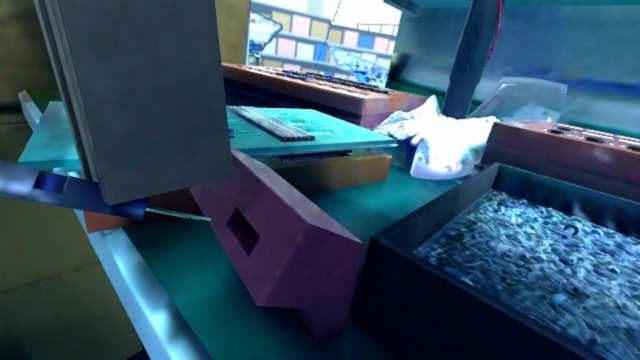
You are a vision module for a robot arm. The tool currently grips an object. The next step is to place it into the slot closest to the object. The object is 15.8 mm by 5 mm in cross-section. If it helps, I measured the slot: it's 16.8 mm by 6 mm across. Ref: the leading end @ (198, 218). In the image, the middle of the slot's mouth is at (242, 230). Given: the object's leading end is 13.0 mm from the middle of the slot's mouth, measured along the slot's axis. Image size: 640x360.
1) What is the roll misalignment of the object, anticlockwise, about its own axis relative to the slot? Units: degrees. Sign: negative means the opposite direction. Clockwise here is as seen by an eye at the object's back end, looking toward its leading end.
27
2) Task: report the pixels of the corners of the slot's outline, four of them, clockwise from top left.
(236, 207), (260, 237), (248, 256), (226, 223)
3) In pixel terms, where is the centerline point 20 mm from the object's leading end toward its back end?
(101, 199)
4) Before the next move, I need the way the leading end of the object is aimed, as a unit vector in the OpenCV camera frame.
[0.64, 0.28, 0.71]
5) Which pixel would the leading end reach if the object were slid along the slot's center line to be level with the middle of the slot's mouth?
(242, 230)
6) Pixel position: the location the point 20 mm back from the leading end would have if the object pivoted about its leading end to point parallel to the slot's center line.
(104, 191)
